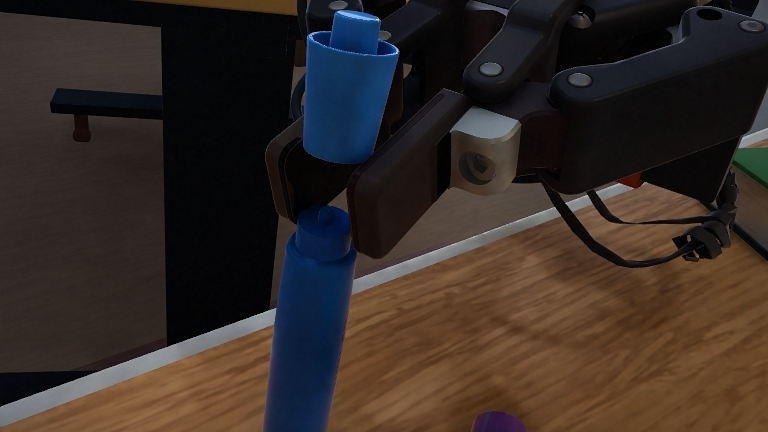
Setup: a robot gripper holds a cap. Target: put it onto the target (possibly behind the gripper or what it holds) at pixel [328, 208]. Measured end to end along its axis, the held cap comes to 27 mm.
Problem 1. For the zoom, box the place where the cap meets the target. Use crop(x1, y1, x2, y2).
crop(210, 0, 480, 270)
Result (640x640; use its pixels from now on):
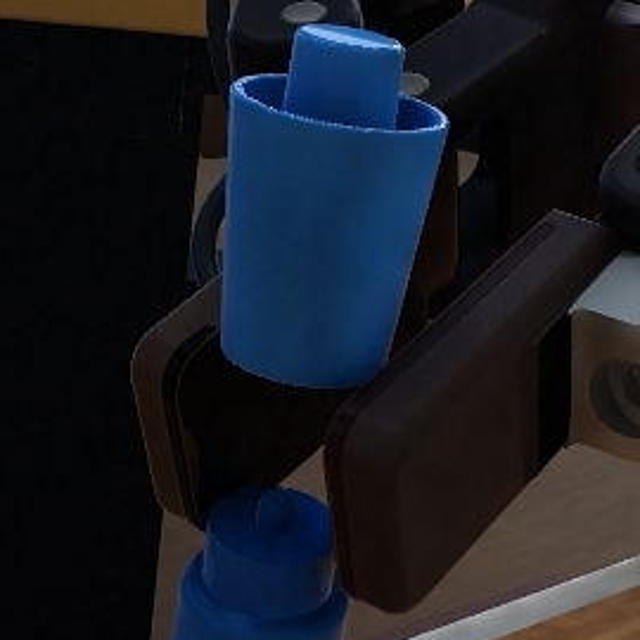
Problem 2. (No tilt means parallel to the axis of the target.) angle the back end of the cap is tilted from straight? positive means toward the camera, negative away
-9°
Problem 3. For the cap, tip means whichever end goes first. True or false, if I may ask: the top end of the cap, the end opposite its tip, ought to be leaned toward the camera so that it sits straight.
True
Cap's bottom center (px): (302, 356)
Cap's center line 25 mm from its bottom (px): (346, 65)
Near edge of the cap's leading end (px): (298, 387)
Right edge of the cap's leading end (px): (385, 369)
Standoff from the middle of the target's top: 14.3 mm
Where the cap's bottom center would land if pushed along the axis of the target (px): (282, 492)
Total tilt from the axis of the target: 9°
